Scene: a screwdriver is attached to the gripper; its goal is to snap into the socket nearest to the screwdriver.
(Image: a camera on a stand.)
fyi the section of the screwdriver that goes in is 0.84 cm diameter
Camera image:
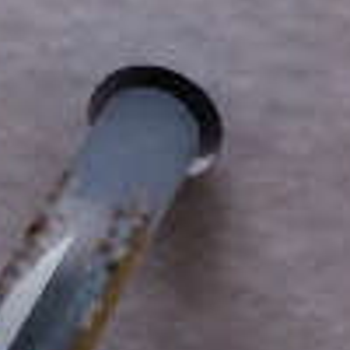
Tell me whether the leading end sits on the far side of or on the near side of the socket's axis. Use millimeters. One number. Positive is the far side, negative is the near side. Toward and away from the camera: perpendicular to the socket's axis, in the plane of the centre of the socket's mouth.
-0.4
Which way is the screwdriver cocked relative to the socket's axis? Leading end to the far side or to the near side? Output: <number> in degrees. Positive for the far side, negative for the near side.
3
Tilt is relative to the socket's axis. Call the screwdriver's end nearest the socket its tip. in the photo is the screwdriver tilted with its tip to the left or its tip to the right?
right
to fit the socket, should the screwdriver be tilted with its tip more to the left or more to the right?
left
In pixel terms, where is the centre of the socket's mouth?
(154, 123)
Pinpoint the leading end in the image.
(150, 130)
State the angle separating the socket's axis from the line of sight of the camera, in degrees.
37
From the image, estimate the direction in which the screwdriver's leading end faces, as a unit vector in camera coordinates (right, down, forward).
[0.36, -0.51, 0.78]
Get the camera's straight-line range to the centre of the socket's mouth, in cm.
16.0 cm
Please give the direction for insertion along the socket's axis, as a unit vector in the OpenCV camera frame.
[0.34, -0.56, 0.75]
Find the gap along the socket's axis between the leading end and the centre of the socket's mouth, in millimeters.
1.6
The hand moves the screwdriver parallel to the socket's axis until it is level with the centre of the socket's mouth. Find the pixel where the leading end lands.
(155, 119)
